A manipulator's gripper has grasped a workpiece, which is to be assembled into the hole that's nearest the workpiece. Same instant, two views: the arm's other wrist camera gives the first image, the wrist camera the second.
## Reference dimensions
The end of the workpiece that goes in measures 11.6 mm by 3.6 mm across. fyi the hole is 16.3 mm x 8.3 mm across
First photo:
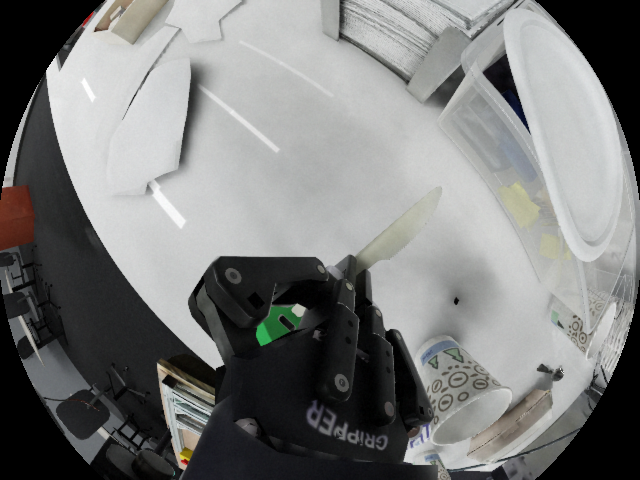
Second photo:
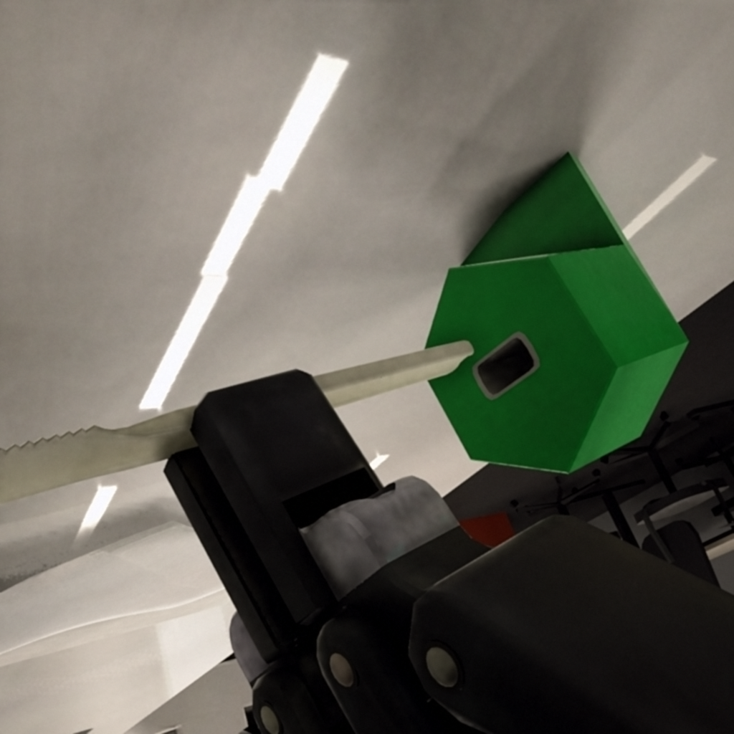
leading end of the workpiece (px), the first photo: (295, 313)
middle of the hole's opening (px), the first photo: (287, 323)
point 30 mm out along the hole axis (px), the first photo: (309, 306)
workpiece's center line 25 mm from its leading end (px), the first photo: (314, 298)
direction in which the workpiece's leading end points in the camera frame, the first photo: [-0.68, 0.63, 0.38]
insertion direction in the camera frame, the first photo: [-0.67, 0.65, 0.37]
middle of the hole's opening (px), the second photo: (504, 366)
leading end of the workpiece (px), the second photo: (462, 355)
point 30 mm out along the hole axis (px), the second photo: (417, 393)
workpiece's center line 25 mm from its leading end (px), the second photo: (386, 376)
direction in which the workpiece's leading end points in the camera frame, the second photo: [0.71, -0.18, 0.68]
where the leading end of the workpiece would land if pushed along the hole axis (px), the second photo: (488, 348)
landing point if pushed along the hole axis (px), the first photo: (288, 318)

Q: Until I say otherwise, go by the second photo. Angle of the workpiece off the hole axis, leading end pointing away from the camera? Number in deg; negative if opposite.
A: 1

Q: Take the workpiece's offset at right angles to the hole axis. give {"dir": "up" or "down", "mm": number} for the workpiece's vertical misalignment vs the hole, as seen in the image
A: {"dir": "up", "mm": 5}

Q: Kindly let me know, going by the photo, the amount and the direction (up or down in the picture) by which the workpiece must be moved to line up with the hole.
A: Down, 5 mm

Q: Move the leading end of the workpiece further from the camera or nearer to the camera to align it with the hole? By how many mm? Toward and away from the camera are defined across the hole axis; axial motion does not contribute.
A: 3 mm nearer

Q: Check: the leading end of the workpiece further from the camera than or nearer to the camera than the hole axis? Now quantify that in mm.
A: 3 mm further

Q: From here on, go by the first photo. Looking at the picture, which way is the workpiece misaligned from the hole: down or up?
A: Up
